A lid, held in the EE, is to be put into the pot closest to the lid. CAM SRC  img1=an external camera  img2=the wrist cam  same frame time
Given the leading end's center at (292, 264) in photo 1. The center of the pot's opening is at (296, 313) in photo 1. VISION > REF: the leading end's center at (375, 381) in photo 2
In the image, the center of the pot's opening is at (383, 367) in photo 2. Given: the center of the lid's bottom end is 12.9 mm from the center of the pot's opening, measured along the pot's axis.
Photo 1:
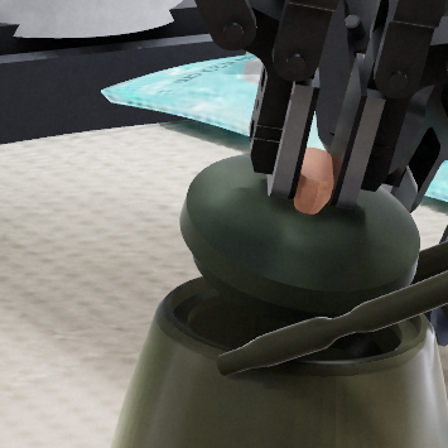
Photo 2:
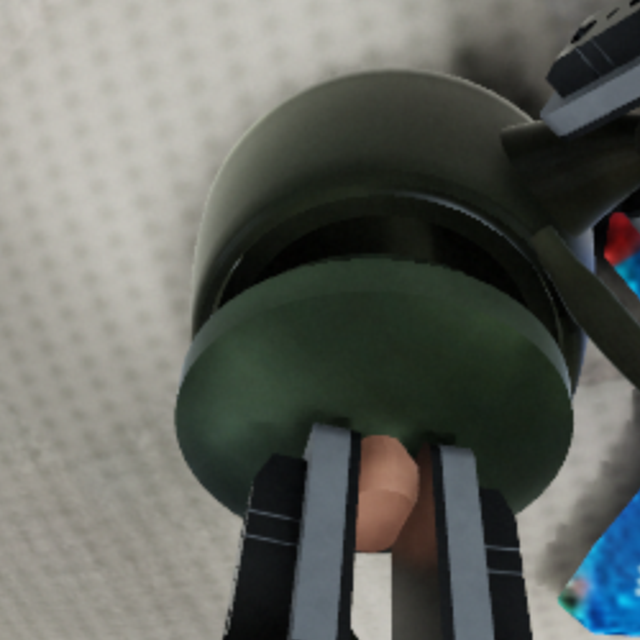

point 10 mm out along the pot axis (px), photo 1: (299, 279)
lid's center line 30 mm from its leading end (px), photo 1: (315, 174)
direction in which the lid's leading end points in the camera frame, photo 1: [-0.21, 0.79, 0.57]
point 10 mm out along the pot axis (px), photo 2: (380, 393)
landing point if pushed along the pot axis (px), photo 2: (379, 348)
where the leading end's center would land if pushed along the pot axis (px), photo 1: (288, 308)
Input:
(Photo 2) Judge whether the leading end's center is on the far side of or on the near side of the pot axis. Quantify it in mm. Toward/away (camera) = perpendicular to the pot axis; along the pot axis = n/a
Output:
near side, 4 mm
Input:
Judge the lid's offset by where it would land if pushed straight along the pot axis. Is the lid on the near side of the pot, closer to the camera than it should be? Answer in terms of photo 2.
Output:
Yes
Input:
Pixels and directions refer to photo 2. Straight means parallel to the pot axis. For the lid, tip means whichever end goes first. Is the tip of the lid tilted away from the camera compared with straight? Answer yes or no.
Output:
no
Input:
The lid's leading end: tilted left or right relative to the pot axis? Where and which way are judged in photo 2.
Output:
left
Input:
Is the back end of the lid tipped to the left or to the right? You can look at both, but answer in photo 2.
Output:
right
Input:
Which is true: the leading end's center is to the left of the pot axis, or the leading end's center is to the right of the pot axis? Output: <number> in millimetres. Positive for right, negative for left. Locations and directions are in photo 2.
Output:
-1
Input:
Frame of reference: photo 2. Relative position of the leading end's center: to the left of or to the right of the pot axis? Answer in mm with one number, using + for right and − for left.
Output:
-1
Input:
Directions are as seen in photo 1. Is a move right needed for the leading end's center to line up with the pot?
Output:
yes
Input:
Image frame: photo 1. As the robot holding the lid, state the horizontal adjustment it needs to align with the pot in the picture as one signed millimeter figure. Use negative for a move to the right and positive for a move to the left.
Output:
-2 mm
